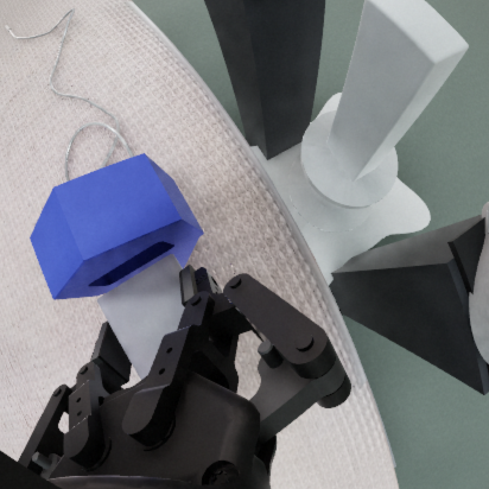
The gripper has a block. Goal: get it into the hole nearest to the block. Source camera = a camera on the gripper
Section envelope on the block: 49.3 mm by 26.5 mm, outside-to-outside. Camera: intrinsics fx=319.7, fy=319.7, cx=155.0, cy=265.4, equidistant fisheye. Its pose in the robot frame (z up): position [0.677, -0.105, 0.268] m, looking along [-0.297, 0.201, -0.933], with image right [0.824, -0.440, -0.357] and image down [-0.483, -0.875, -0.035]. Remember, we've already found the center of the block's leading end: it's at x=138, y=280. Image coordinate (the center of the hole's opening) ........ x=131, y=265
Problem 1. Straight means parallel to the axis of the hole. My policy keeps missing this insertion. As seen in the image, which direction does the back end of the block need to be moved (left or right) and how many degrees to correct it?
Left, 4.1 degrees

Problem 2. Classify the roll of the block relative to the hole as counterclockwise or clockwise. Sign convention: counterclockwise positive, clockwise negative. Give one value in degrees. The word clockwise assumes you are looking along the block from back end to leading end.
-15.9

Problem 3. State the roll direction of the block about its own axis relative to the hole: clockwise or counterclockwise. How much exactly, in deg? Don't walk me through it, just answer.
clockwise, 15.9 degrees

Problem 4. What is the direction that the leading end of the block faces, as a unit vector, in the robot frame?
[-0.09, 1.00, -0.03]

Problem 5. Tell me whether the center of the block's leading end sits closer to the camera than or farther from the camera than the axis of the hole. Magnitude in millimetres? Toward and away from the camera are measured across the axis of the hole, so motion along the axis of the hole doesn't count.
Can't tell exactly from this view: somewhere between 3.0 mm closer and 10.0 mm farther. A closer look or another angle would help.

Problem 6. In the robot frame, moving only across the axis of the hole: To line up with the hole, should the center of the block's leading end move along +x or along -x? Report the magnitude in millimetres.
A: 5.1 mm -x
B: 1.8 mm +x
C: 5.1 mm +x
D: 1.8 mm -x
B

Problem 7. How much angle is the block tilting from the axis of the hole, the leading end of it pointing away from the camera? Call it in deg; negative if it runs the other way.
3.3

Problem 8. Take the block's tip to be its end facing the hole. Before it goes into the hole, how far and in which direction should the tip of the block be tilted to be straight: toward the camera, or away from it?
3.3° toward the camera

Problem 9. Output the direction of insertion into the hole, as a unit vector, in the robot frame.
[0.00, 1.00, 0.00]
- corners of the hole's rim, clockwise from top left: x=85, y=286, x=160, y=240, x=176, y=245, x=109, y=285
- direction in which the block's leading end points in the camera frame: [-0.50, -0.83, 0.25]
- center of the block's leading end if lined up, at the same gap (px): x=138, y=279
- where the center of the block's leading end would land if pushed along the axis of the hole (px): x=131, y=267
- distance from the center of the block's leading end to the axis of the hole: 3.7 mm
